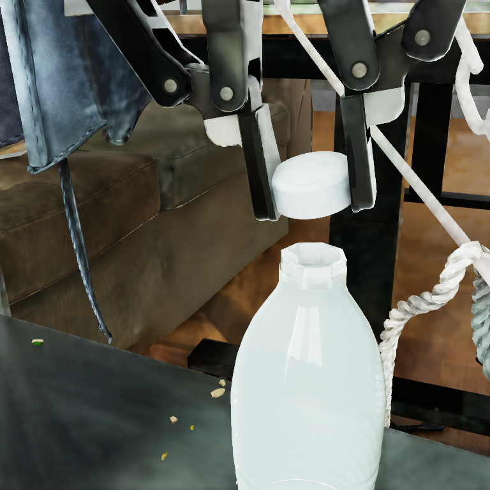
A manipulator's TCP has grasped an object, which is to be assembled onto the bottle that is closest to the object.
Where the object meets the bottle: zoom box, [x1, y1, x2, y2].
[200, 110, 390, 300]
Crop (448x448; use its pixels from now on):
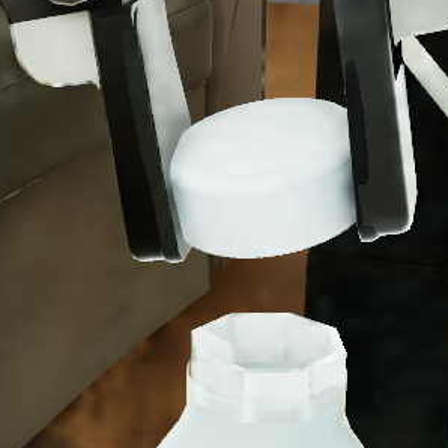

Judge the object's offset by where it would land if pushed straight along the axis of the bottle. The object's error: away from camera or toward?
Away from the camera.

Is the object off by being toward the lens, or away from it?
Away from the lens, 1.6 mm.

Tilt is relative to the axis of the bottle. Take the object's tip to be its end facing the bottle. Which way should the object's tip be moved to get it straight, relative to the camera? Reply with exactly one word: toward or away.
toward

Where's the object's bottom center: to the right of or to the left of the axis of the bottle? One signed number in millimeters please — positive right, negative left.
0.4
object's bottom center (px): (273, 208)
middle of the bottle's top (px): (267, 340)
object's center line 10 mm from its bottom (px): (262, 149)
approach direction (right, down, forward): [0.02, 0.92, 0.38]
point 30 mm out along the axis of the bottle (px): (272, 154)
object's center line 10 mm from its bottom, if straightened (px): (275, 144)
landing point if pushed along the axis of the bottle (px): (269, 336)
